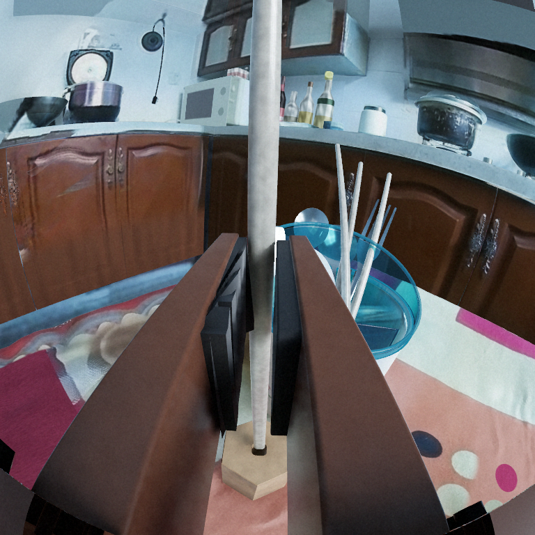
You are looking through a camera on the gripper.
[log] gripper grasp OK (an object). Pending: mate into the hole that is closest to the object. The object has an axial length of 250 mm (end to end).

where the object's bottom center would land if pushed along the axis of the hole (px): [258, 448]
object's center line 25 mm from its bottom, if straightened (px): [263, 425]
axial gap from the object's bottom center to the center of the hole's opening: 6 mm
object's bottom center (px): [259, 444]
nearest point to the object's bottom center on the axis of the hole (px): [260, 445]
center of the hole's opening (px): [259, 449]

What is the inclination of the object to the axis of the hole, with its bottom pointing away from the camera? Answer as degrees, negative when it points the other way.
7

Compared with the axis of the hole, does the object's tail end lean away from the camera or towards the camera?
towards

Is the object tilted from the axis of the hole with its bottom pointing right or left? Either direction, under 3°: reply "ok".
right

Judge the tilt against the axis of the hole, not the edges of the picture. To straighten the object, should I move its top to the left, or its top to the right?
Top to the right
